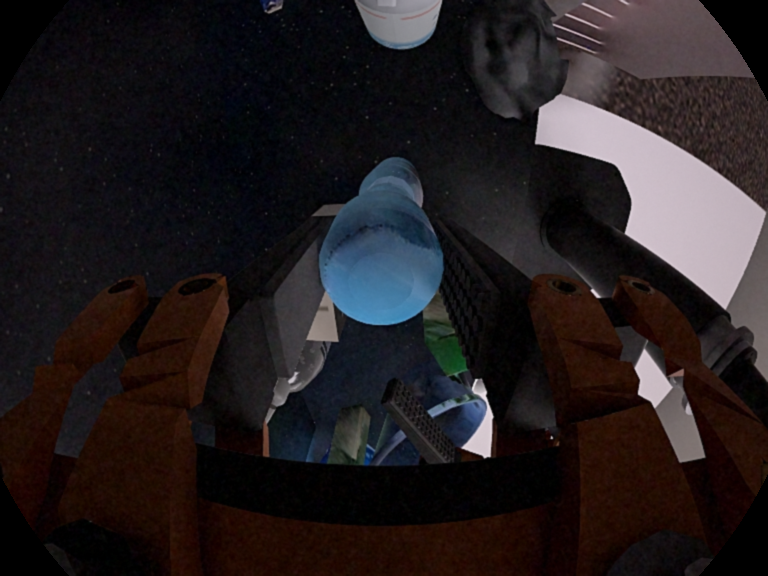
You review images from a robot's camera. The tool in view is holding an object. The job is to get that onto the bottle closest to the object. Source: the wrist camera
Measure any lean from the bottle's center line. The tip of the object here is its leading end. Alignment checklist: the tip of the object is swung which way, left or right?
left

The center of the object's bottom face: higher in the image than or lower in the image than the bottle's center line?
higher

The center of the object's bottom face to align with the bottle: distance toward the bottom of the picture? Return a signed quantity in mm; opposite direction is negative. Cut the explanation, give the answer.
4

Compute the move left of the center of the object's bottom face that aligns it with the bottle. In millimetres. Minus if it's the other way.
2

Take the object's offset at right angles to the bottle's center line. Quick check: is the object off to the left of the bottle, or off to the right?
It's off to the right.

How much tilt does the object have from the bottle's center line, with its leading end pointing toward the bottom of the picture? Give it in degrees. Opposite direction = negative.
-0.9

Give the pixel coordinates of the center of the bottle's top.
(387, 210)

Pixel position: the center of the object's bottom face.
(381, 240)

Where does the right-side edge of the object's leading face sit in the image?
(432, 241)

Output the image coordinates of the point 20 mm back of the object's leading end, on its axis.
(381, 263)

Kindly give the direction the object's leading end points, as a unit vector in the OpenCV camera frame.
[0.00, -0.50, 0.86]

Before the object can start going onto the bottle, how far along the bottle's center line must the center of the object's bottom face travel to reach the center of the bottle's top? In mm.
Can't tell exactly from nearly end-on: probably 48 to 66 mm. A side view would settle it.

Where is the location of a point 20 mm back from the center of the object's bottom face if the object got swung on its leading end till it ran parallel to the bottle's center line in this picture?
(375, 262)

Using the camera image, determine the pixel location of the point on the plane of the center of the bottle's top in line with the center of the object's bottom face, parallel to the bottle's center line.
(390, 204)

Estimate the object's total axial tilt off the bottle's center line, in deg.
4.9

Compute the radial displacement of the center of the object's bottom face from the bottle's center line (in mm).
4
